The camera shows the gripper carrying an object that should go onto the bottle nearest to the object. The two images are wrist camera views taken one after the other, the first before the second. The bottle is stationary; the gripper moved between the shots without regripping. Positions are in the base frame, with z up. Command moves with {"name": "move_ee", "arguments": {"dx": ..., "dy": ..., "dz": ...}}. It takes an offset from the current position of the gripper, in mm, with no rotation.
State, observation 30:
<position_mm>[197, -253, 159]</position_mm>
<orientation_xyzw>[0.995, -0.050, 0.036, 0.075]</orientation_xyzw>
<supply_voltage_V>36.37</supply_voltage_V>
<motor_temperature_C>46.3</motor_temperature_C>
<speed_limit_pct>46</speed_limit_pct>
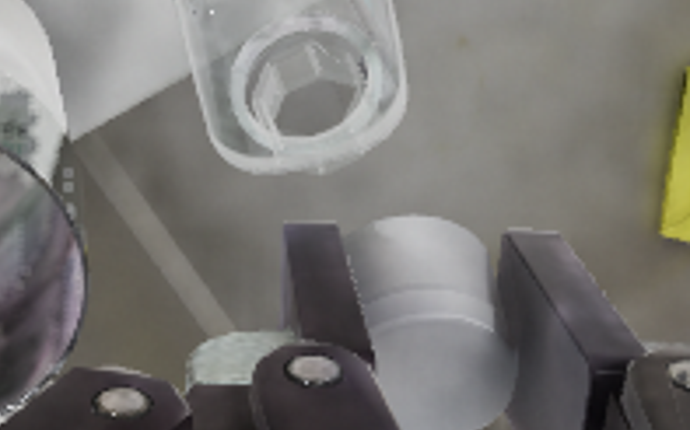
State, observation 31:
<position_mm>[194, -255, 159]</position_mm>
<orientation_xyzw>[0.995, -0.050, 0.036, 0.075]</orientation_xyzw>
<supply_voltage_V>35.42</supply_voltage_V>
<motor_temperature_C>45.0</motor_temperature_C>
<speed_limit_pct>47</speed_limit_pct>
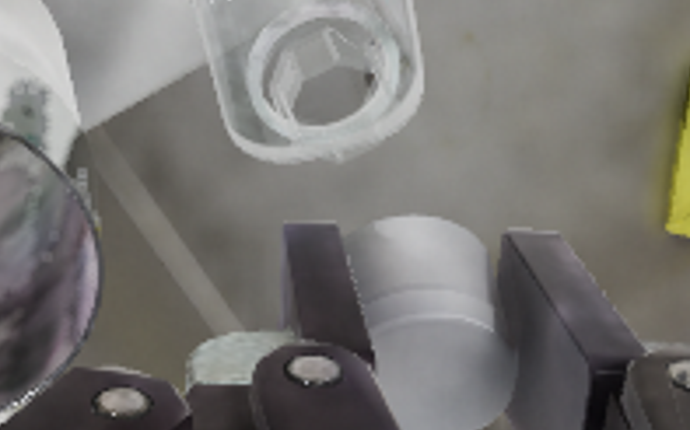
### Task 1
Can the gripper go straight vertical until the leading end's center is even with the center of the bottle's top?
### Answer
{"name": "move_ee", "arguments": {"dx": 0, "dy": 0, "dz": -33}}
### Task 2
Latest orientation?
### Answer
[0.995, -0.050, 0.036, 0.075]
